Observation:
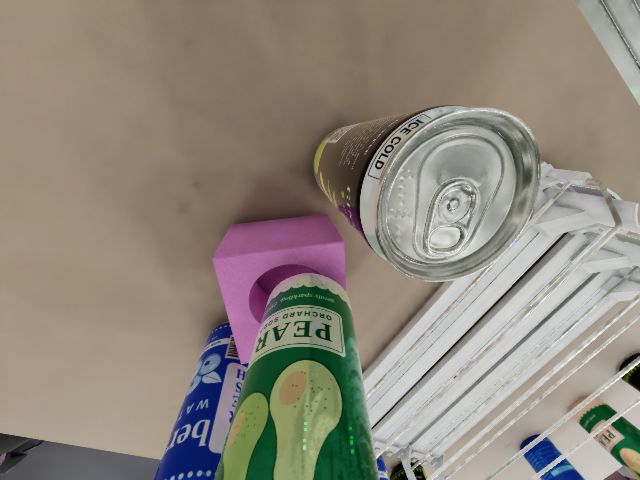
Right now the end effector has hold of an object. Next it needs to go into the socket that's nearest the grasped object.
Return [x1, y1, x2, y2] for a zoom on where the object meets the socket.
[170, 170, 480, 480]
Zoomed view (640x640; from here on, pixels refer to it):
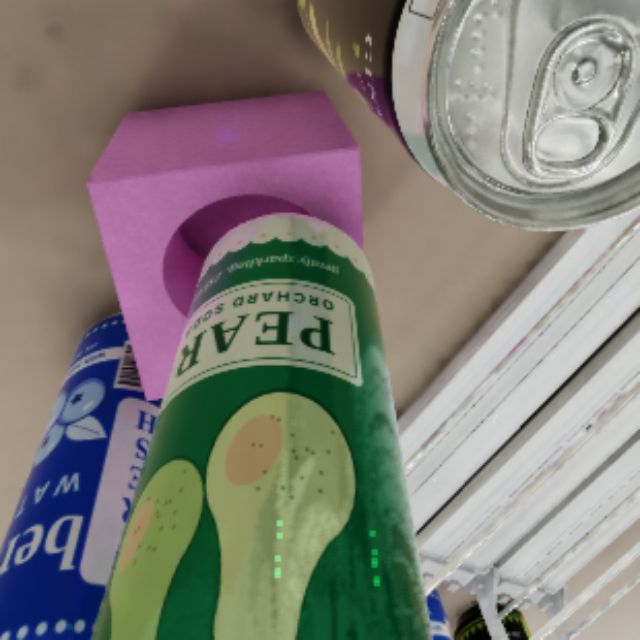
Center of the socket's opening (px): (249, 269)
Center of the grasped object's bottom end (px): (287, 274)
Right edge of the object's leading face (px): (362, 270)
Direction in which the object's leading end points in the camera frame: [0.00, -0.43, 0.90]
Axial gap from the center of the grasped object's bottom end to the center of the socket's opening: 6.7 mm
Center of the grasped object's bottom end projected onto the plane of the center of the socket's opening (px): (285, 261)
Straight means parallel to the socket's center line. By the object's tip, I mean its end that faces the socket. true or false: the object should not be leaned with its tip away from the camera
false
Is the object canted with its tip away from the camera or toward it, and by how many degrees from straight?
Tip toward the camera, 3°
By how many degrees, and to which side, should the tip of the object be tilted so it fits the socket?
9° to the left
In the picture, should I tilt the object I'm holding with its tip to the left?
Yes
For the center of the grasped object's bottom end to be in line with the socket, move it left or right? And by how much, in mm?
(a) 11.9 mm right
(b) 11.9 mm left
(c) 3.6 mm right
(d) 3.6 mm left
b
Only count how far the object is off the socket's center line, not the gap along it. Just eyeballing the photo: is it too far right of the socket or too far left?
It's too far right.
